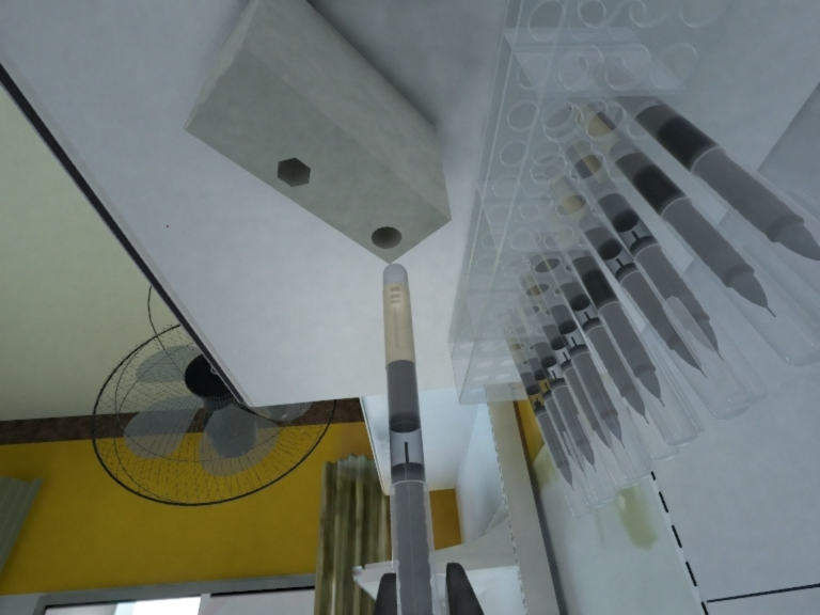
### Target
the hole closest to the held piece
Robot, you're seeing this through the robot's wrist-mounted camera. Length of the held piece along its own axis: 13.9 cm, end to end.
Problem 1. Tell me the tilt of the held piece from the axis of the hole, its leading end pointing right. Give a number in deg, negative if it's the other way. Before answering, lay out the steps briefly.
Leading end at [394, 269]
50 mm back along its center line: [402, 385]
If it were straight, that would be at [400, 385]
The difference has a component of 1.6 px right
At about 3.13 px/mm, that's 1.6 / 3.13 = 0.5 mm
Its rear end leans asin(0.5 / 50) = 1° that way, so its leading end points left
Answer: -1
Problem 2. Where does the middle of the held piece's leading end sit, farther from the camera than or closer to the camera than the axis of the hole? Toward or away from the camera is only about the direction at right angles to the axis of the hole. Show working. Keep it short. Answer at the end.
Leading end at [394, 269], hole at [386, 238]
Gap along the axis ≈ 9.0 mm
Pushed straight in, it lands at [393, 252]
Its miss has a component of 14.9 px farther from the camera
Scale that way ≈ 1.83 px/mm
Offset = 14.9 / 1.83 = 8.1 mm
Answer: farther
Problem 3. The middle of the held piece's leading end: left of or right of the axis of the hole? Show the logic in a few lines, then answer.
Leading end at [394, 269], hole at [386, 238]
Gap along the axis ≈ 9.0 mm
Pushed straight in, it lands at [393, 252]
Its miss has a component of 6.4 px right
Scale that way ≈ 2.54 px/mm
Offset = 6.4 / 2.54 = 2.5 mm
Answer: right
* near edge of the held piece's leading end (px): [394, 261]
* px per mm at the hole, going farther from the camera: 1.9
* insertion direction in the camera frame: [-0.06, -0.79, 0.61]
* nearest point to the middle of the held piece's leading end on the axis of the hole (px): [387, 255]
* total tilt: 1 degree
